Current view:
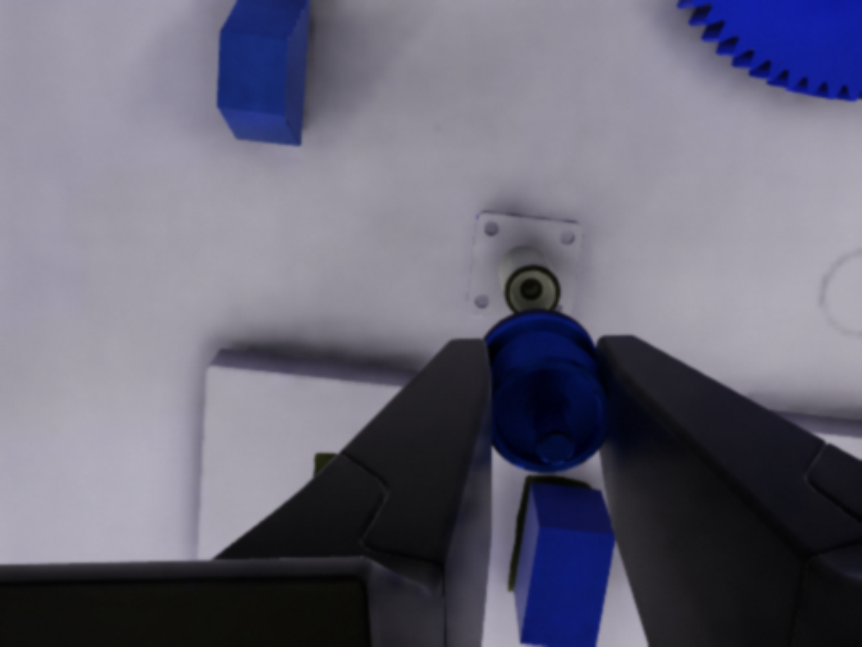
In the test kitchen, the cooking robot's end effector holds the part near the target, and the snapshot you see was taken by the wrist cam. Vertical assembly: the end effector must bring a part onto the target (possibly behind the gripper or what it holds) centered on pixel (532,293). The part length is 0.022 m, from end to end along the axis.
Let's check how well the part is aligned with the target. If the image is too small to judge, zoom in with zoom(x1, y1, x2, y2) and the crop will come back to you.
zoom(390, 240, 640, 490)
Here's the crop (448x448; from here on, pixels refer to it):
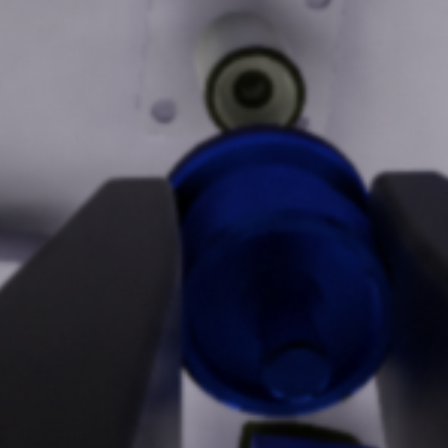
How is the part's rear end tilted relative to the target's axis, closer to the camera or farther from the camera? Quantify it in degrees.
3° farther
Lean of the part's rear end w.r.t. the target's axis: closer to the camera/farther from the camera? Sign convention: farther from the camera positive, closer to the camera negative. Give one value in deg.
3
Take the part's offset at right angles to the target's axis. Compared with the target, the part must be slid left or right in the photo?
Right
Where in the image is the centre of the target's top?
(255, 96)
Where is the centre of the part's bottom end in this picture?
(260, 222)
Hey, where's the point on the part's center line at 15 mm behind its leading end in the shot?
(284, 317)
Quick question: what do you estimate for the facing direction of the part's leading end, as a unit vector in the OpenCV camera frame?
[0.01, -0.33, 0.94]
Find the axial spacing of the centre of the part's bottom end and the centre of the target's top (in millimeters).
30.4
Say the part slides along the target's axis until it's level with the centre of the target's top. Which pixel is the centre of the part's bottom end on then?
(228, 104)
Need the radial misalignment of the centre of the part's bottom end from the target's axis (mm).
2.4
